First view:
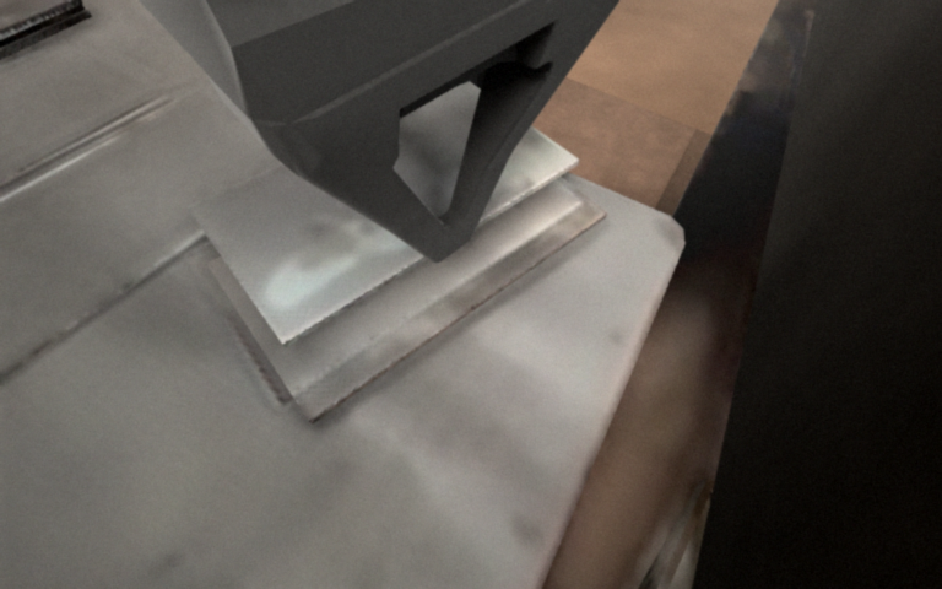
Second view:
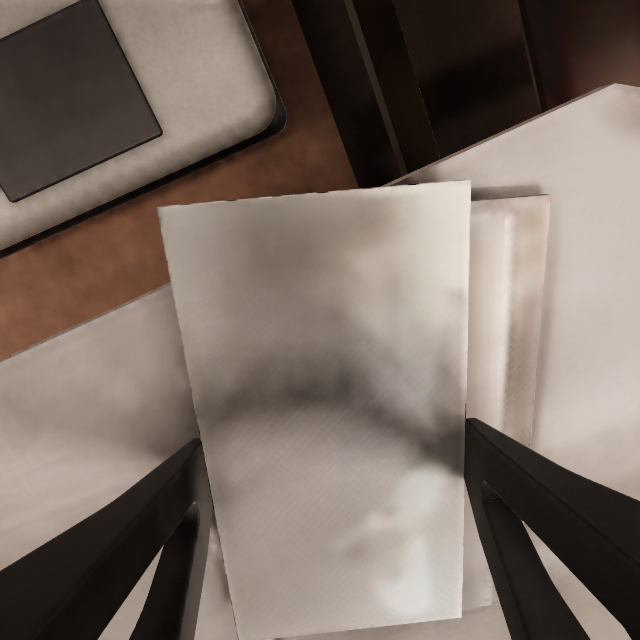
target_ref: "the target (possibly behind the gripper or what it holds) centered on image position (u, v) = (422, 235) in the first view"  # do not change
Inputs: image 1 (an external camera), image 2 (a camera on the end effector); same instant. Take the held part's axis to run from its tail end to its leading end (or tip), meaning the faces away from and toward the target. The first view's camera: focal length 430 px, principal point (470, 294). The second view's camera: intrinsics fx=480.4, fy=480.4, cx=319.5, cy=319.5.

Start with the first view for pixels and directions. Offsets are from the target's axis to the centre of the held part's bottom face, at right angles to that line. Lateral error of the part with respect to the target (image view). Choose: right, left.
Left
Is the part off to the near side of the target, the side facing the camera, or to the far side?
far
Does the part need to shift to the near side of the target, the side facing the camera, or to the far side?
near
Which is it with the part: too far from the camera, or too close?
Too far from the camera, 19 mm.
